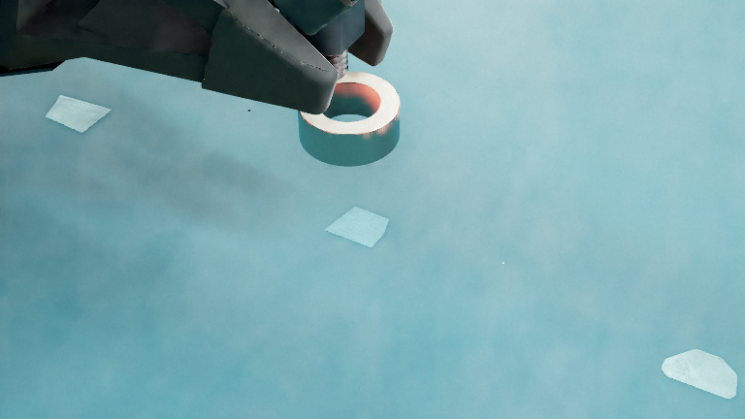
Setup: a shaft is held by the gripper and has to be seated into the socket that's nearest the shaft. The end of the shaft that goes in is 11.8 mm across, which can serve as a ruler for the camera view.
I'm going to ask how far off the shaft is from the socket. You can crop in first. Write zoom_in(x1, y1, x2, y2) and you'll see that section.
zoom_in(210, 10, 400, 200)
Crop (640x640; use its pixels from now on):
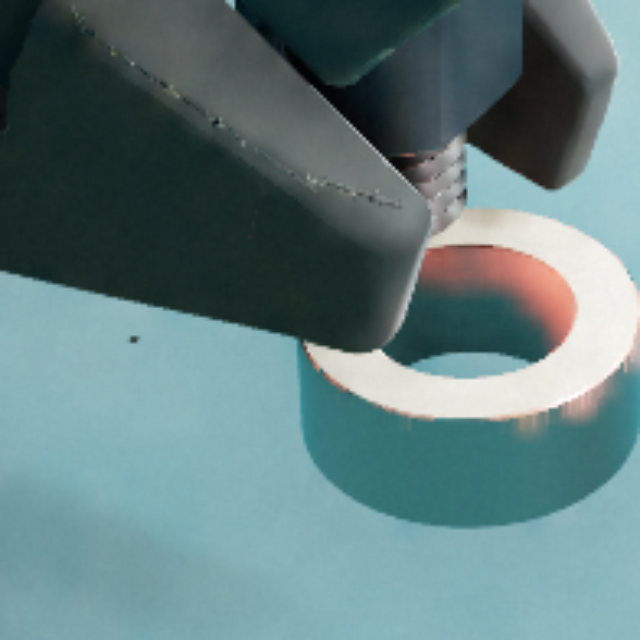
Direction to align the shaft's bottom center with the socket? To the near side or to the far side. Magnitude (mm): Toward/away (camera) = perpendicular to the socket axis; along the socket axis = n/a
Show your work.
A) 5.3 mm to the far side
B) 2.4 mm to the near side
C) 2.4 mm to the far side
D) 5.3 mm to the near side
Bottom at (390, 210), socket at (468, 310)
Gap along the axis ≈ 5.3 mm
Pushed straight in, it lands at (392, 268)
Its miss has a component of 44.7 px to the far side
Scale that way ≈ 8.45 px/mm
Offset = 44.7 / 8.45 = 5.3 mm
Final answer: D
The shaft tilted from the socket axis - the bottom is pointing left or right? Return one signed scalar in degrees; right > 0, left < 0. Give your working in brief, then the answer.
Bottom at (390, 210)
10 mm back along its center line: (386, 96)
If it were straight, that would be at (385, 96)
The difference has a component of 1.1 px right
At about 14.12 px/mm, that's 1.1 / 14.12 = 0.1 mm
Its tail end leans asin(0.1 / 10) = 1° that way, so its bottom points left
Final answer: -1
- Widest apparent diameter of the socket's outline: 212 px
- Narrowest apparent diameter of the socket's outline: 130 px
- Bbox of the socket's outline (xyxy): [362, 245, 574, 376]
